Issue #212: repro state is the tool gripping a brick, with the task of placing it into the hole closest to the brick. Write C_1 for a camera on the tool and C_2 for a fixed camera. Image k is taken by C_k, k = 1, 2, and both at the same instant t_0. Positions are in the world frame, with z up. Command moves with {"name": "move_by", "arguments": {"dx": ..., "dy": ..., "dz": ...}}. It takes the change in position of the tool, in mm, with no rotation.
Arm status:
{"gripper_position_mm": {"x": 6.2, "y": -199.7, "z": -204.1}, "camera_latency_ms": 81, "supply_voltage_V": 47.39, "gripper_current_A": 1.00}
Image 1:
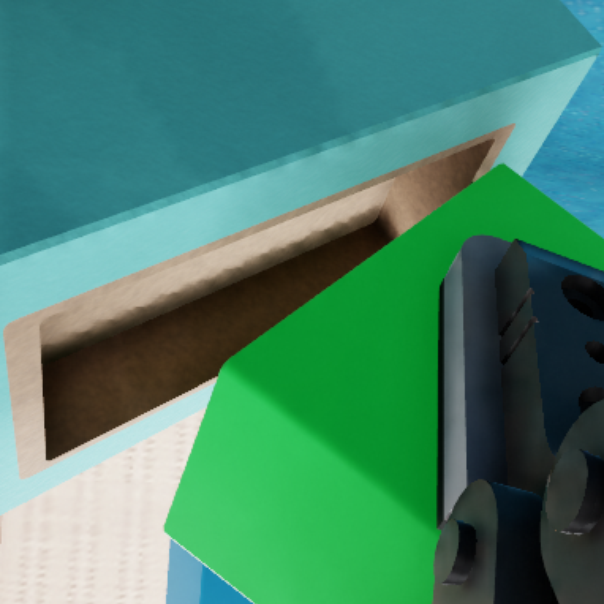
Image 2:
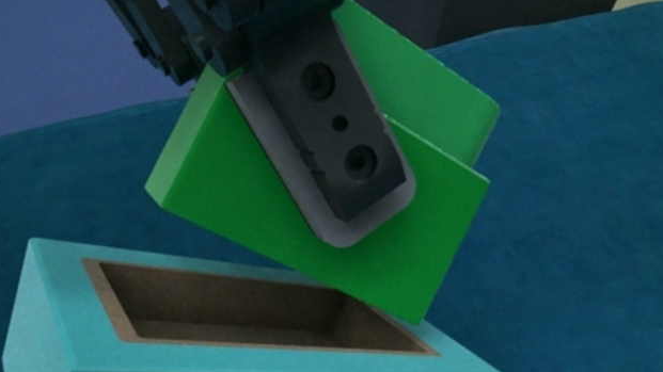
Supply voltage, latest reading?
47.39 V
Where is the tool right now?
{"x": 6.2, "y": -199.7, "z": -204.1}
